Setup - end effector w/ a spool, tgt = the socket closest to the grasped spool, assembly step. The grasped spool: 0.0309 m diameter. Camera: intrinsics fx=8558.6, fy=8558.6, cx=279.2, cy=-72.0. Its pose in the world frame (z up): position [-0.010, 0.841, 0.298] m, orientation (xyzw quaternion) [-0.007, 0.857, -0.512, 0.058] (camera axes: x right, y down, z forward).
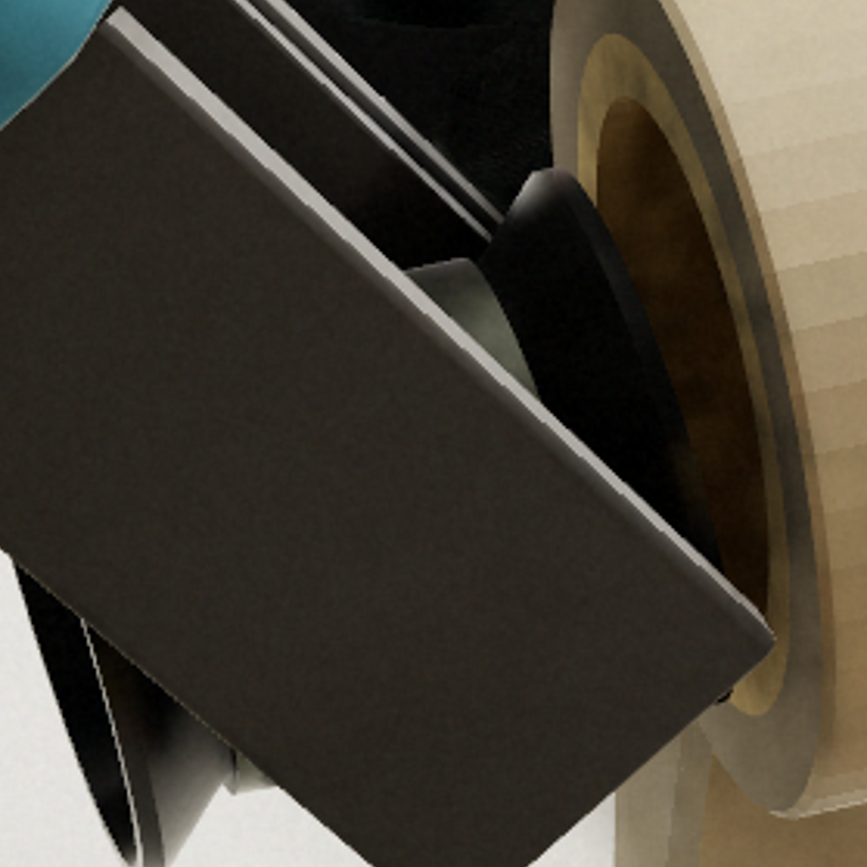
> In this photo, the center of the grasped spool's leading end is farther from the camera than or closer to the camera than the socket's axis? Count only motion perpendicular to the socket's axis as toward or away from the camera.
Closer
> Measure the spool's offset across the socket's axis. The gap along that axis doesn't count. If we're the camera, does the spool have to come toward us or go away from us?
away from us
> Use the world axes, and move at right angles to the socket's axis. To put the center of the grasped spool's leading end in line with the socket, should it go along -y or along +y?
-y
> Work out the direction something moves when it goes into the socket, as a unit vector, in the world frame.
[-0.95, -0.33, 0.00]
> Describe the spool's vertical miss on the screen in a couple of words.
Too far down
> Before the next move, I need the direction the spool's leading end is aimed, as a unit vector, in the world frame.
[-0.94, -0.33, 0.10]
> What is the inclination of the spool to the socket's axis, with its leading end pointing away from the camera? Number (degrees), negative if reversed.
-2.8
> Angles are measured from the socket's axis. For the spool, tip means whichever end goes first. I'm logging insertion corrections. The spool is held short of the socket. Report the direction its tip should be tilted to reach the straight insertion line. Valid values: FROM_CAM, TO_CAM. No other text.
FROM_CAM
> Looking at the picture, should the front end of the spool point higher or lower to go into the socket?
lower
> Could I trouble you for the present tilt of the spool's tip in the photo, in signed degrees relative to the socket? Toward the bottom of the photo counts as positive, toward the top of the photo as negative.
-5.1°
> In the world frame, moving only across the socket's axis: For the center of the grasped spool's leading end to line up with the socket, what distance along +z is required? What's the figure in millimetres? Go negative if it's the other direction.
1.0
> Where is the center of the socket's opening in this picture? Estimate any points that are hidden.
(680, 374)
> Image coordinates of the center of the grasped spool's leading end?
(638, 433)
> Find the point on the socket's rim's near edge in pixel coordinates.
(743, 359)
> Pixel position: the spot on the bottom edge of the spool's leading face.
(722, 701)
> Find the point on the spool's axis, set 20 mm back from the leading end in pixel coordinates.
(296, 541)
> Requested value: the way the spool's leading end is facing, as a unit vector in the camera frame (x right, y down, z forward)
[0.95, -0.29, 0.14]
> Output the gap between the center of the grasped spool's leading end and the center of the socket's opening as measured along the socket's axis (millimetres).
3.6
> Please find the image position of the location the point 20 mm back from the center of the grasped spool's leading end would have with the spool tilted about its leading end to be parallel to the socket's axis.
(290, 510)
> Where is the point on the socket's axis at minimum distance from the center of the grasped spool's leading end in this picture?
(619, 388)
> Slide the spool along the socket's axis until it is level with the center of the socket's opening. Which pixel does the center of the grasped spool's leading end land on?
(700, 419)
